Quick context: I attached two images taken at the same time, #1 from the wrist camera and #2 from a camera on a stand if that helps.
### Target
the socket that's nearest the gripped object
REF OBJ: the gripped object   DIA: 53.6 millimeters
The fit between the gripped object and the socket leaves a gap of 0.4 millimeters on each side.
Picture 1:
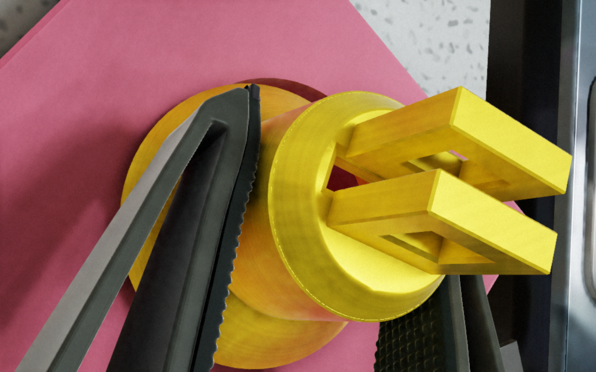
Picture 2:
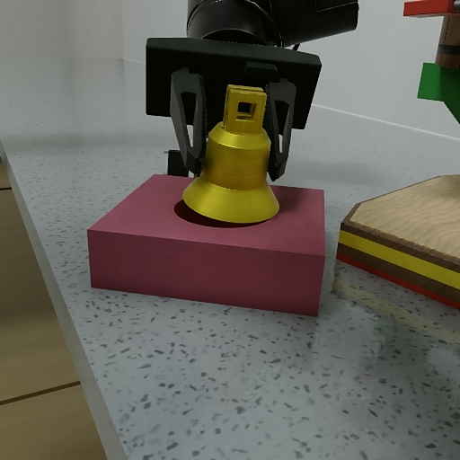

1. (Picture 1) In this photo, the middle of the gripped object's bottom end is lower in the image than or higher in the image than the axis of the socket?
lower
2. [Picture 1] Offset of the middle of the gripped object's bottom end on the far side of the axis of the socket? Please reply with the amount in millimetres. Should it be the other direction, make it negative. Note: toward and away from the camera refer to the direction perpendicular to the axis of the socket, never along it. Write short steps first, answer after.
Picture 1: leading end at (262, 222), socket at (276, 215)
Picture 2: leading end at (231, 199), socket at (223, 209)
Let g be the gap along the axis, d the offset away from picture 1's camera, and s the offset downward in picture 1
s ≈ 1.8 mm
In picture 1 it looks -2.3 mm out along the axis: 0.47 g + 0.89 d - 0.01 s = -2.3
In picture 2 it looks 5.4 mm out along the axis: 0.94 g - 0.13 d + 0.31 s = 5.4
Solving: g = 4.5 mm, d = -4.9 mm
So: -4.9
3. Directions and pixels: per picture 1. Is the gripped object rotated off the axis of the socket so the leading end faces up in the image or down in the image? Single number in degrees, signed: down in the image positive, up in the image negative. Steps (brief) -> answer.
Leading end at (262, 222)
50 mm back along its center line: (440, 192)
If it were straight, that would be at (446, 251)
The difference has a component of 57.1 px up in the image
At about 8.28 px/mm, that's 57.1 / 8.28 = 6.9 mm
Its back end leans asin(6.9 / 50) = 8° that way, so its leading end points down in the image
So: 8
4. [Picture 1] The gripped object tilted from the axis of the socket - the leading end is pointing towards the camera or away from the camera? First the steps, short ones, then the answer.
If it were straight, the gripped object would be seen about 27° from end-on
It's seen about 26° from end-on
Its back end leans 27 - 26 = 1° towards the camera, so its leading end points away from the camera
So: away
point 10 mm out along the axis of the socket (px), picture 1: (300, 218)
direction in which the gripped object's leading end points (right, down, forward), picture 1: [-0.48, 0.12, 0.87]
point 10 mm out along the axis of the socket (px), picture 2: (224, 191)
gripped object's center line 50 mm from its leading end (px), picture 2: (243, 110)
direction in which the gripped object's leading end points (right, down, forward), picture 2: [-0.13, 0.87, 0.48]
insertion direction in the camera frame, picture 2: [-0.04, 0.92, 0.38]
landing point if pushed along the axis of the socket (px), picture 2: (230, 207)
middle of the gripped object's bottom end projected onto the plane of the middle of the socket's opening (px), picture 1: (252, 220)
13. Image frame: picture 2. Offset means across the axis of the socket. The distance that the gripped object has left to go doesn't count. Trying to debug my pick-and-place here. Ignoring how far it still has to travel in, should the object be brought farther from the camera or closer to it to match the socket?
Closer
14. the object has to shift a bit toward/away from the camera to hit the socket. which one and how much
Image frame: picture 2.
toward, 3.5 mm
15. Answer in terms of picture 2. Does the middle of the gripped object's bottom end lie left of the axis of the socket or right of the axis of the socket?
right
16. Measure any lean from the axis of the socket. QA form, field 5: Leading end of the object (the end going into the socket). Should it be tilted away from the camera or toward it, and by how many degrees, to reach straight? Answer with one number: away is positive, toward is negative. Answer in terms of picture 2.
-7°
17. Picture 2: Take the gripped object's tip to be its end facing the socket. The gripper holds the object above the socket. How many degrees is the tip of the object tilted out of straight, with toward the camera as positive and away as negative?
-7°
